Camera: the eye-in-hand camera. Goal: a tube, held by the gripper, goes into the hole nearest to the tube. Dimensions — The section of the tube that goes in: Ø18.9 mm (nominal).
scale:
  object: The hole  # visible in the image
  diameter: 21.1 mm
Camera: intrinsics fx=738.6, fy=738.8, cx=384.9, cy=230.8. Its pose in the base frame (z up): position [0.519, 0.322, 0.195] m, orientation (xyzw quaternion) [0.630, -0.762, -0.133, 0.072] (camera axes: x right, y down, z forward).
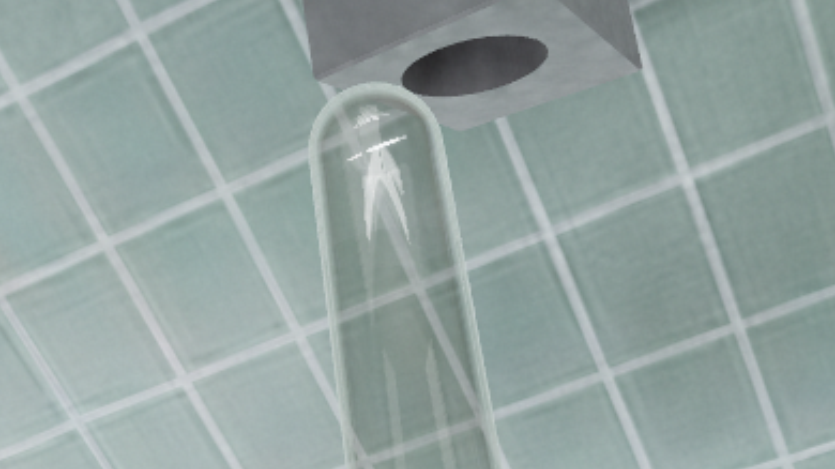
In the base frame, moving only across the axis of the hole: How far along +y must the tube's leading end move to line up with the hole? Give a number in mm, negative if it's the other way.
-16
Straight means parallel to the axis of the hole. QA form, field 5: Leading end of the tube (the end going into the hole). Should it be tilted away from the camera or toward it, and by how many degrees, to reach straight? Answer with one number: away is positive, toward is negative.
-8.1°
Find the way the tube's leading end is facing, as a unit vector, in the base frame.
[0.83, 0.01, -0.56]
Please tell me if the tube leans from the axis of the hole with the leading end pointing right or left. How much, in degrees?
Left, 0.5°
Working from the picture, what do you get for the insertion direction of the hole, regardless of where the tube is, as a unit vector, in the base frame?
[0.90, 0.00, -0.44]
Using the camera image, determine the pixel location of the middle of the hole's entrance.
[473, 68]
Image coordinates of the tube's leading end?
[367, 91]
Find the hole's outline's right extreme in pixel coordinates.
[547, 55]
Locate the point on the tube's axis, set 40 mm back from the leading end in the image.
[409, 367]
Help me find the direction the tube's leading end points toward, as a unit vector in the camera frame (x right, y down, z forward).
[-0.14, -0.94, 0.31]
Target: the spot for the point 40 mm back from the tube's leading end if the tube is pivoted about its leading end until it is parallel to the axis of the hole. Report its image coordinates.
[410, 369]
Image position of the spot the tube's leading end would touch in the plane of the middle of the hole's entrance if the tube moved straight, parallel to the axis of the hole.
[366, 87]
